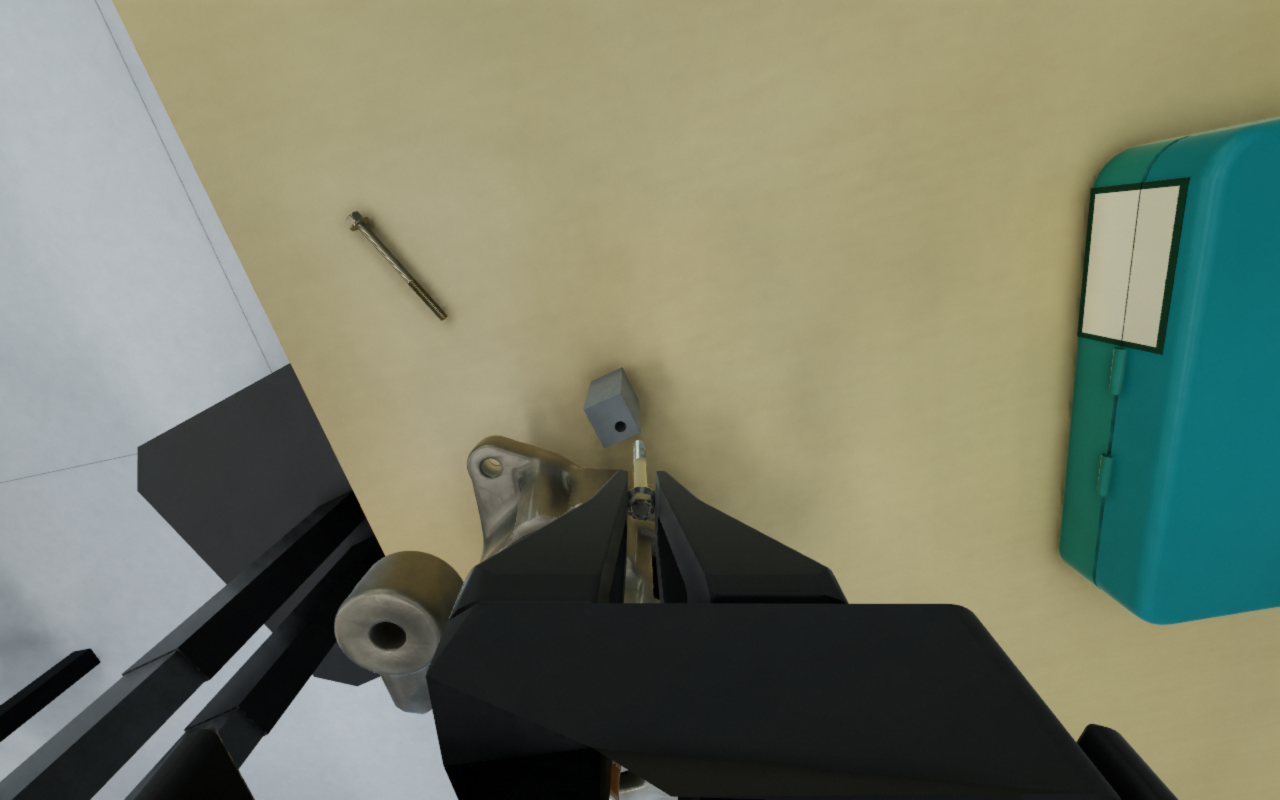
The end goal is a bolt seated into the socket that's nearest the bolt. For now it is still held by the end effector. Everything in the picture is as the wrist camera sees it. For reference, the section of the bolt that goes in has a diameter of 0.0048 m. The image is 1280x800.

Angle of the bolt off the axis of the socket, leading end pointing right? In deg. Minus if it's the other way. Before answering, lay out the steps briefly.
Leading end at (639, 444)
50 mm back along its center line: (640, 491)
If it were straight, that would be at (641, 507)
The difference has a component of 0.8 px left
At about 3.11 px/mm, that's 0.8 / 3.11 = 0.3 mm
Its back end leans asin(0.3 / 50) = 0° that way
So: 0
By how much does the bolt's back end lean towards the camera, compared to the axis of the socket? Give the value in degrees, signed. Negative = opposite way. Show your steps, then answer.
Leading end at (639, 444)
50 mm back along its center line: (640, 491)
If it were straight, that would be at (641, 507)
The difference has a component of 15.7 px closer to the camera
At about 2.75 px/mm, that's 15.7 / 2.75 = 5.7 mm
Its back end leans asin(5.7 / 50) = 7° that way, so its leading end points farther from the camera
So: 7
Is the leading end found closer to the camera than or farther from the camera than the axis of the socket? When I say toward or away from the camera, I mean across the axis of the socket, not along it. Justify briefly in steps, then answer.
Leading end at (639, 444), socket at (620, 426)
Gap along the axis ≈ 27.1 mm
Pushed straight in, it lands at (638, 421)
Its miss has a component of 5.2 px closer to the camera
Scale that way ≈ 1.96 px/mm
Offset = 5.2 / 1.96 = 2.7 mm
So: closer
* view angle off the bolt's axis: 17°
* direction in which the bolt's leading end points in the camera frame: [-0.01, -0.21, 0.98]
